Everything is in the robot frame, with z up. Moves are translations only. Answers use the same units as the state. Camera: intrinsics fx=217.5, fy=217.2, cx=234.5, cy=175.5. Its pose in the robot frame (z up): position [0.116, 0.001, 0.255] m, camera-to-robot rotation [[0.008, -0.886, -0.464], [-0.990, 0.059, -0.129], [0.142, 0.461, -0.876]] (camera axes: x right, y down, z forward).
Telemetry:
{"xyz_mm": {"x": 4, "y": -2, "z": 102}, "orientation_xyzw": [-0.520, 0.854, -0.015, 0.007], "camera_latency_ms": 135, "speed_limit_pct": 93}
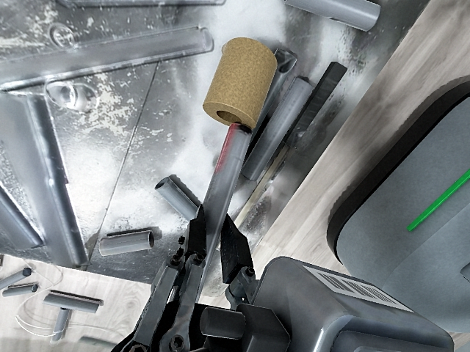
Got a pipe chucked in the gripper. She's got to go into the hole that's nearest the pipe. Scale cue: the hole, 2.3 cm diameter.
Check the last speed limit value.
93%
